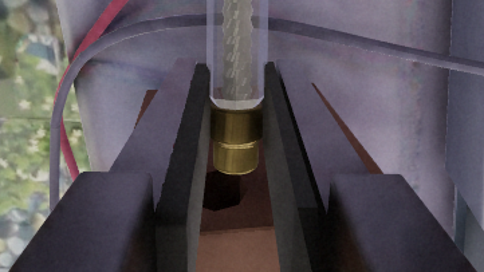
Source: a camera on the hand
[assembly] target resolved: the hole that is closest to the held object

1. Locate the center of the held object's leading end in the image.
(235, 167)
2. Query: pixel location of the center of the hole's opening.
(217, 188)
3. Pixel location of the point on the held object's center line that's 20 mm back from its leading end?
(236, 71)
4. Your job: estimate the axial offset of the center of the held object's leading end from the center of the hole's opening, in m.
0.009 m
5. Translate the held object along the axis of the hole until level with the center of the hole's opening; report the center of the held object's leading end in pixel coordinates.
(235, 203)
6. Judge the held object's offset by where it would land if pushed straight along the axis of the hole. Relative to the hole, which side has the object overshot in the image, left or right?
Right
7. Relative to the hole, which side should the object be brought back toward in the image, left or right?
Left
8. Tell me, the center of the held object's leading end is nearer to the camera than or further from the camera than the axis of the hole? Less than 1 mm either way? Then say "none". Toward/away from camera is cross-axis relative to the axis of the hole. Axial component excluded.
nearer
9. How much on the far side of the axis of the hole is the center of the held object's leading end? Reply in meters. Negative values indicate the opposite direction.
-0.005
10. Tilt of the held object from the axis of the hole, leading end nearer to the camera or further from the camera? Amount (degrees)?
nearer, 10 deg
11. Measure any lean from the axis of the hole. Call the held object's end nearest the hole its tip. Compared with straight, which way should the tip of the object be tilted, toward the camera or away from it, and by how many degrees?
Away from the camera, 10°
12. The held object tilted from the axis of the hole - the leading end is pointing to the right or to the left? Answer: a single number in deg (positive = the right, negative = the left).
-1
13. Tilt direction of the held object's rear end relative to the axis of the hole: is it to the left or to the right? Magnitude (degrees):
right, 1 deg
